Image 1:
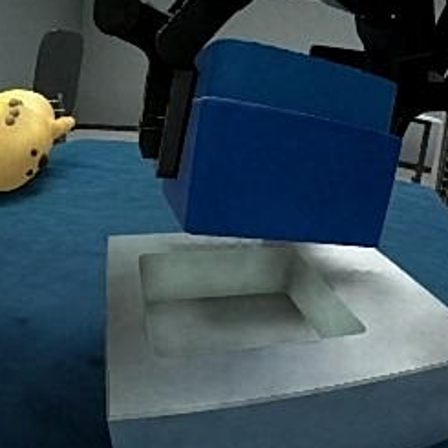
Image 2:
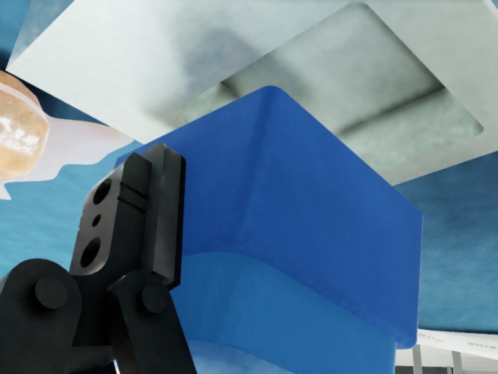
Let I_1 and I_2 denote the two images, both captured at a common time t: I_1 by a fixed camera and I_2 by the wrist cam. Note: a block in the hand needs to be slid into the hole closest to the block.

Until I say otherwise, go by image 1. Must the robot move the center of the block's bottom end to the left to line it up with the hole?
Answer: Yes
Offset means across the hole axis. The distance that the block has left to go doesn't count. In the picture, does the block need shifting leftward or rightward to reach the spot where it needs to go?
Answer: It needs shifting leftward.
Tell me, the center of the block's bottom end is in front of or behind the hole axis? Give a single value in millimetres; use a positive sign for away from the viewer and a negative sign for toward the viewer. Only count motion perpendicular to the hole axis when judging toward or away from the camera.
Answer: 17
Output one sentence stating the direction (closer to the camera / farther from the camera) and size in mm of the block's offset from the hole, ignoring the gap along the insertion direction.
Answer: The block is 17 mm farther from the camera.
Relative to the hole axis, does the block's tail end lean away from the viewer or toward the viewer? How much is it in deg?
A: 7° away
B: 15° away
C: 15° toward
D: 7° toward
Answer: A
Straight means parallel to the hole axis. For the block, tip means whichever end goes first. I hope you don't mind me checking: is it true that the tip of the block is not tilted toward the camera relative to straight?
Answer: No
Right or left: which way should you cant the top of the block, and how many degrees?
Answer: Left, 4 degrees
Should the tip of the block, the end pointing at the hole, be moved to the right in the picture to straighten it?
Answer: Yes
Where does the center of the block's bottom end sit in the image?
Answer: [259, 215]
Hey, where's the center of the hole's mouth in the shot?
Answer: [239, 288]
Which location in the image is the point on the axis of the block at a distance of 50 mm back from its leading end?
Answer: [282, 79]
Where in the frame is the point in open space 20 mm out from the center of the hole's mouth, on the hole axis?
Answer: [243, 235]
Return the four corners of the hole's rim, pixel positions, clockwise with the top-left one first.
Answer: [137, 254], [292, 247], [370, 332], [151, 358]
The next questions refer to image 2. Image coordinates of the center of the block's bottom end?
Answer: [265, 187]
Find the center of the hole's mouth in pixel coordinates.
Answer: [328, 121]
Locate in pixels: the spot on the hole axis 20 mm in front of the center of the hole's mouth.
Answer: [329, 179]
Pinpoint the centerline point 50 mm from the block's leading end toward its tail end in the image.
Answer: [227, 364]
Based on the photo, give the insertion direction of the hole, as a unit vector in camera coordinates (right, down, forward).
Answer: [0.07, -0.87, 0.48]
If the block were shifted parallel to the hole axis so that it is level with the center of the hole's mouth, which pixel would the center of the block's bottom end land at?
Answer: [269, 125]
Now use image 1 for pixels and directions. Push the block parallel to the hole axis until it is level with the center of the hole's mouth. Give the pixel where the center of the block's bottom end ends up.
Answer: [253, 268]
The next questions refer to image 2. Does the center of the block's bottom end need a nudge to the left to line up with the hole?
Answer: No
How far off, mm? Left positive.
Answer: 18 mm
